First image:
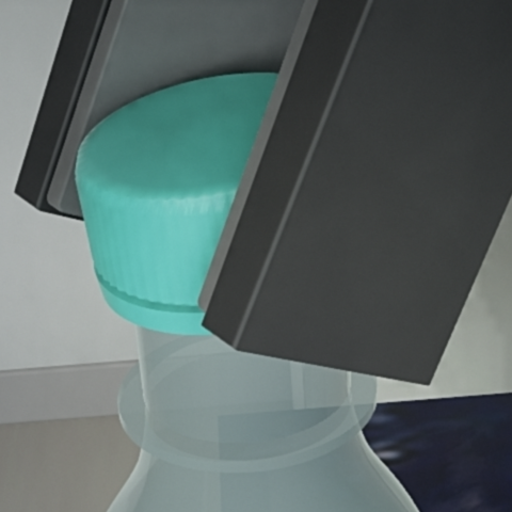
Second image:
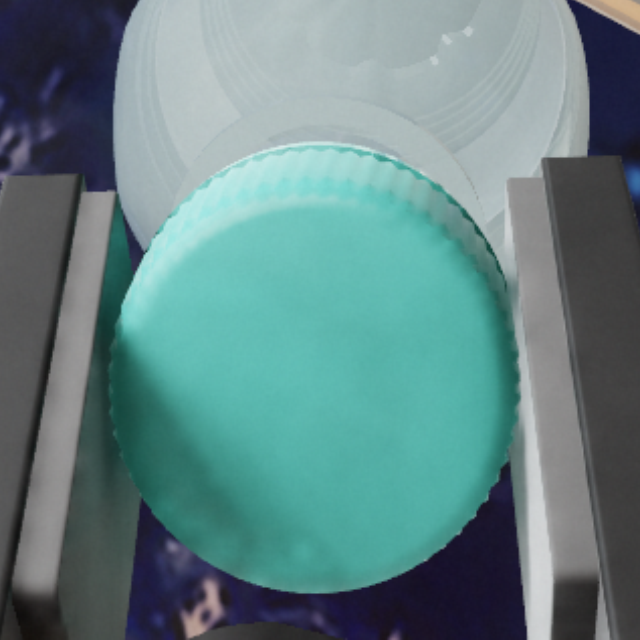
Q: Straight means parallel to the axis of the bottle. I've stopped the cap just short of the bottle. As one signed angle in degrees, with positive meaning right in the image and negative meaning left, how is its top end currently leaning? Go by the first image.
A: -6.2°
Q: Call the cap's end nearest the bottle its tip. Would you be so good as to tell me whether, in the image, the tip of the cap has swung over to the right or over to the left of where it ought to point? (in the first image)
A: It has swung 6.2° over to the right.
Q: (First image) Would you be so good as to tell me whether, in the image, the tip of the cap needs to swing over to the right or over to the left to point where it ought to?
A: It needs to swing 6.2° over to the left.
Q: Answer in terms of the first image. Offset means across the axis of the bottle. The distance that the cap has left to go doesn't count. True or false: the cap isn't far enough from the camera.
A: False
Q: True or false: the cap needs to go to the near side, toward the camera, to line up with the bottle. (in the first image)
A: True
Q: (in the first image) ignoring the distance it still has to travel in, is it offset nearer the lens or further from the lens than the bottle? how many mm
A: further from the lens, 0.8 mm
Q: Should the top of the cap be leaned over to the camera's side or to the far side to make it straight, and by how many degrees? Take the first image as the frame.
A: To the far side, 1.6 degrees.
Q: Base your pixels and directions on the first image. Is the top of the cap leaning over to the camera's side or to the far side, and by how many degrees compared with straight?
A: To the camera's side, 1.6 degrees.
